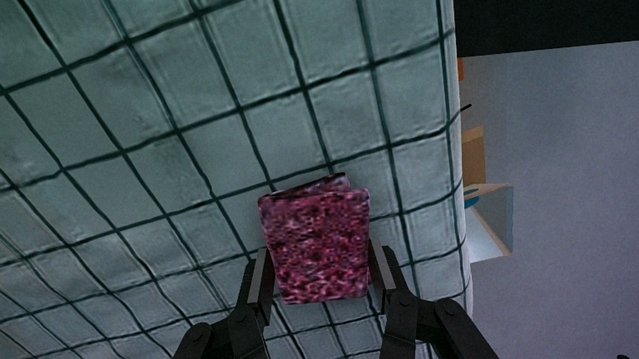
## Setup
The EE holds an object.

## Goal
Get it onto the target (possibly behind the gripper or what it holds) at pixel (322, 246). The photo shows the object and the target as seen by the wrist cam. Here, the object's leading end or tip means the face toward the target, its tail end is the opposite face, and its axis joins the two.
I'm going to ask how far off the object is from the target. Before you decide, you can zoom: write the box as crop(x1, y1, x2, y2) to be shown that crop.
crop(170, 80, 410, 320)
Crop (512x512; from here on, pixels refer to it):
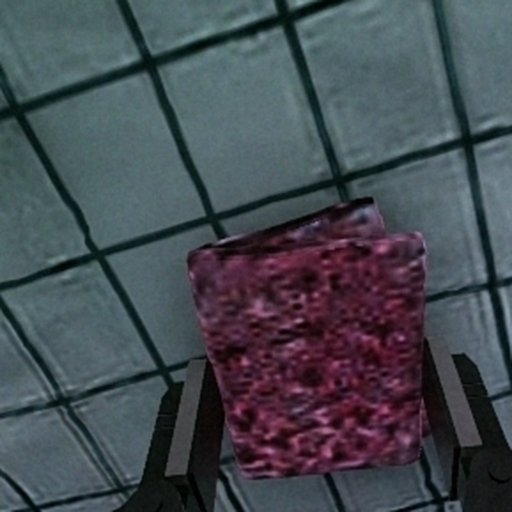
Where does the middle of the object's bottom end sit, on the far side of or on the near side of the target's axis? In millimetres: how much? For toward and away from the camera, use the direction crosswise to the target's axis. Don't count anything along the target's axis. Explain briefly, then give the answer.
Leading end at (319, 366), target at (324, 355)
Gap along the axis ≈ 12.3 mm
Pushed straight on, it lands at (319, 340)
Its miss has a component of 15.4 px to the near side
Scale that way ≈ 2.5 px/mm
Offset = 15.4 / 2.5 = 6.2 mm
Answer: Near side, 6.2 mm
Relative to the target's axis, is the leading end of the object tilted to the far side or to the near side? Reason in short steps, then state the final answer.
If it were straight, the object would be seen about 40° from end-on
It's seen about 48° from end-on
Its tail end leans 48 - 40 = 8° to the far side, so its leading end points to the near side
Answer: Near side
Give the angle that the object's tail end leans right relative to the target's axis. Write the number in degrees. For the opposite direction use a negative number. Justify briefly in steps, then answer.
Leading end at (319, 366)
10 mm back along its center line: (321, 393)
If it were straight, that would be at (320, 390)
The difference has a component of 0.8 px right
At about 3.53 px/mm, that's 0.8 / 3.53 = 0.2 mm
Its tail end leans asin(0.2 / 10) = 1° that way, so its leading end points left
Answer: 1
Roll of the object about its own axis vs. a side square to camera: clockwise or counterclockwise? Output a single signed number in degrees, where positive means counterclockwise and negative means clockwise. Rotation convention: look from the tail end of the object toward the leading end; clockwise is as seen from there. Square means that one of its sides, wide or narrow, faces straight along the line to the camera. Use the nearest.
2
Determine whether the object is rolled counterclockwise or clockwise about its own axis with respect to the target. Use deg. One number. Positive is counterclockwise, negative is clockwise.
-12
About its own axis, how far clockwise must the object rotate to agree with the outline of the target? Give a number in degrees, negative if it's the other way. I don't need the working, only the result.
-12
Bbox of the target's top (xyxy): [177, 199, 446, 476]
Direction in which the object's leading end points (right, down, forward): [-0.05, -0.52, 0.85]
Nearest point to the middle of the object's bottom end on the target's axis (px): (325, 382)
